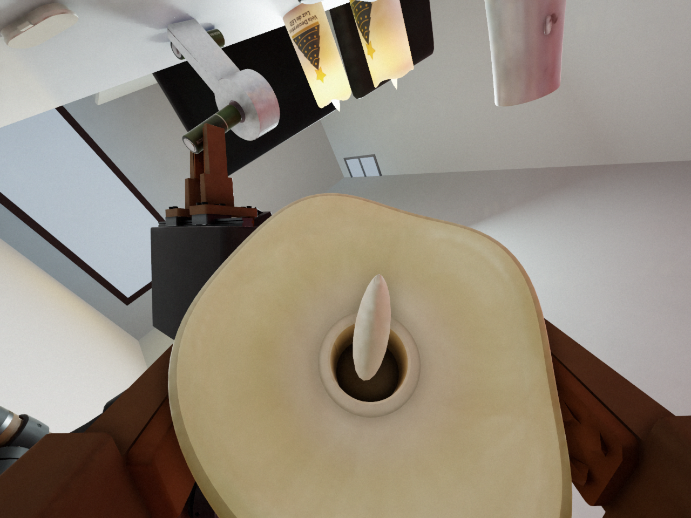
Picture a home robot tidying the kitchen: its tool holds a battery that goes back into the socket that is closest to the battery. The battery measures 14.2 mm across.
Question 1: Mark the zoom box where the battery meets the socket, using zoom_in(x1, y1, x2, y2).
zoom_in(160, 60, 270, 170)
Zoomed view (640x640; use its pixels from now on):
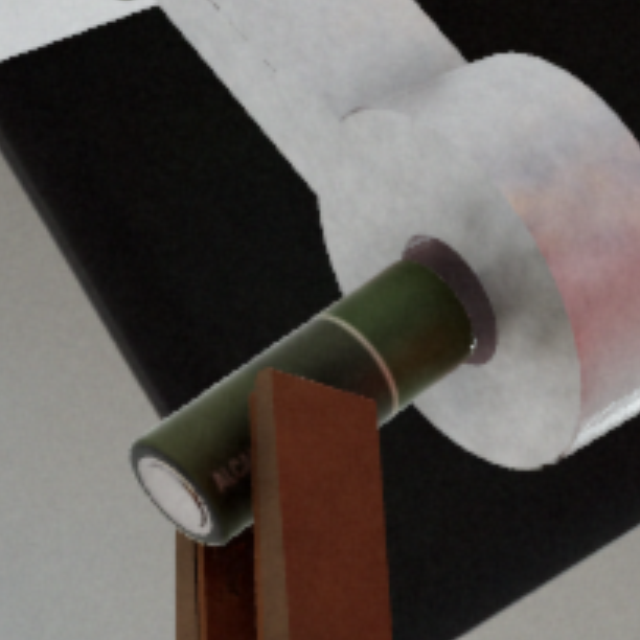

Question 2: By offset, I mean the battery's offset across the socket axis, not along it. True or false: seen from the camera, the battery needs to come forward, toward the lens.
False

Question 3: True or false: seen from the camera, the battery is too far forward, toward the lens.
True

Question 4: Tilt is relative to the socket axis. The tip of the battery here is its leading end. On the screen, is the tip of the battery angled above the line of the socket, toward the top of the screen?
Yes

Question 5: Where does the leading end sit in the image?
[441, 305]

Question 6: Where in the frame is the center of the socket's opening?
[449, 301]

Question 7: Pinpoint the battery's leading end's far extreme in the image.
[417, 317]

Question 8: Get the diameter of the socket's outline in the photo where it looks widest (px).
146

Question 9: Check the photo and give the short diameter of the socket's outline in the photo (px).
71

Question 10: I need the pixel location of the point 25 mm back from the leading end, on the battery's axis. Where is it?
[315, 395]

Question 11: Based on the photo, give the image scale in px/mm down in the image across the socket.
8.4

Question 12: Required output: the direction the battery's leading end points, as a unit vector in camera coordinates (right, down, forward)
[0.47, -0.74, 0.48]

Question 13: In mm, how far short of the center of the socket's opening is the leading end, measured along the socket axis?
3.5 mm

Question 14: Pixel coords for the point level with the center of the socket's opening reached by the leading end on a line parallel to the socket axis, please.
[459, 296]

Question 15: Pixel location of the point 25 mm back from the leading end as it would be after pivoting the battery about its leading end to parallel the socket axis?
[301, 374]

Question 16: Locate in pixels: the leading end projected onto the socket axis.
[431, 310]
